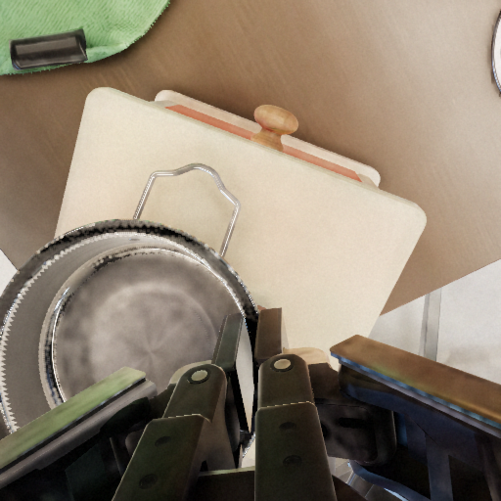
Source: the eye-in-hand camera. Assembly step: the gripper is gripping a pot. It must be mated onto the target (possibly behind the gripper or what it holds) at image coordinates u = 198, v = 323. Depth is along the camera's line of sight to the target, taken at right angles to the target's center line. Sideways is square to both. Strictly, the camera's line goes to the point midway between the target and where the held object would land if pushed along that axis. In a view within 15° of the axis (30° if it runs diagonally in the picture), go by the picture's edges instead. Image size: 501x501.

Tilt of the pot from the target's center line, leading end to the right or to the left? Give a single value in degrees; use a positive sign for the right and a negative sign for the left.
11
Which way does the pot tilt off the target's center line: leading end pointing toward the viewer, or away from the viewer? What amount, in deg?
20 deg away
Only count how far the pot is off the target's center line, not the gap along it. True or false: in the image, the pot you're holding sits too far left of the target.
True
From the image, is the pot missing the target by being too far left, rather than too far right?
Yes
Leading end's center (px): [150, 352]
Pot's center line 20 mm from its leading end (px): [132, 361]
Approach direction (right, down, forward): [0.09, -0.33, 0.94]
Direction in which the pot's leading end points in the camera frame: [0.10, 0.06, 0.99]
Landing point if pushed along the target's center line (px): [170, 315]
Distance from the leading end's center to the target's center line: 13.4 mm
